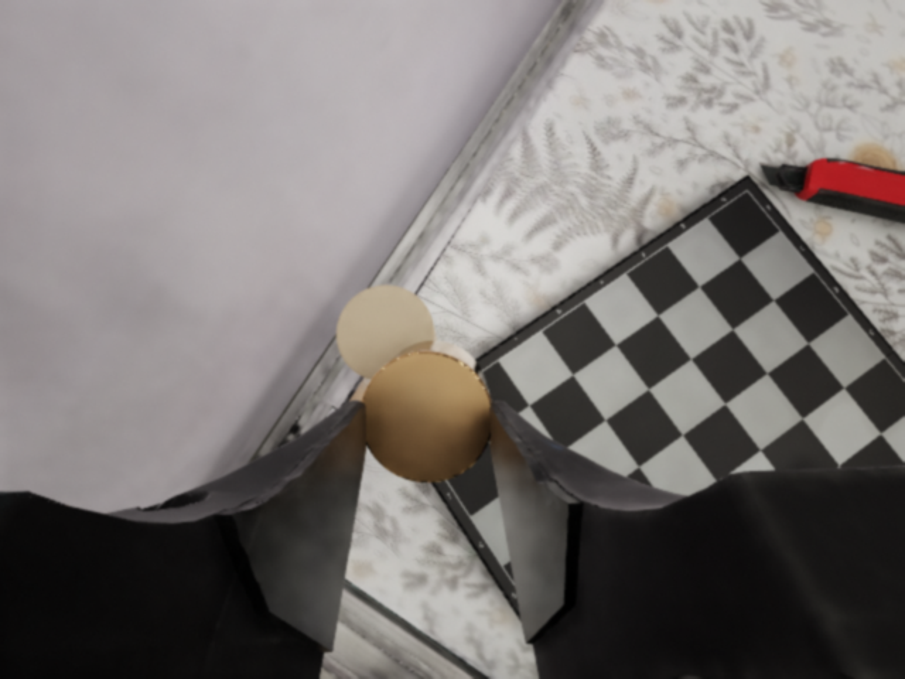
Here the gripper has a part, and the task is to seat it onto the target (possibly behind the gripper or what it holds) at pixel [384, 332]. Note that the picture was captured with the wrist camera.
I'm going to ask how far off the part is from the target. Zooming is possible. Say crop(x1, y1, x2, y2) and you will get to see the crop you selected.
crop(200, 160, 630, 590)
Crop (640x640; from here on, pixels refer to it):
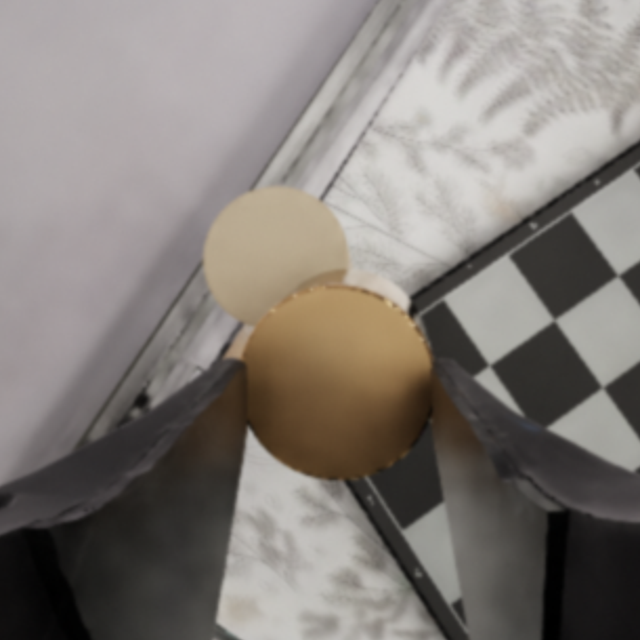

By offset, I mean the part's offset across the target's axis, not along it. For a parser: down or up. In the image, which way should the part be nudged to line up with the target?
up

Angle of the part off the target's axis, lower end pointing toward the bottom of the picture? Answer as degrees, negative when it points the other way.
-14

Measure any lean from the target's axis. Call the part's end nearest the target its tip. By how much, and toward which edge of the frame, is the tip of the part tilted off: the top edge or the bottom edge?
14° toward the top edge

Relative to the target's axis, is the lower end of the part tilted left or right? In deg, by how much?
right, 1°
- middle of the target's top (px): [274, 256]
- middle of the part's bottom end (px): [347, 348]
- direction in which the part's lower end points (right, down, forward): [0.02, -0.09, 1.00]
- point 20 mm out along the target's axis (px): [263, 243]

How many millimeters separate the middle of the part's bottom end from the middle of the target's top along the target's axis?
Can't tell exactly from nearly end-on: probably 0 to 17 mm. A side view would help.
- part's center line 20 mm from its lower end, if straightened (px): [344, 346]
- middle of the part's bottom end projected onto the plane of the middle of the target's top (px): [349, 349]
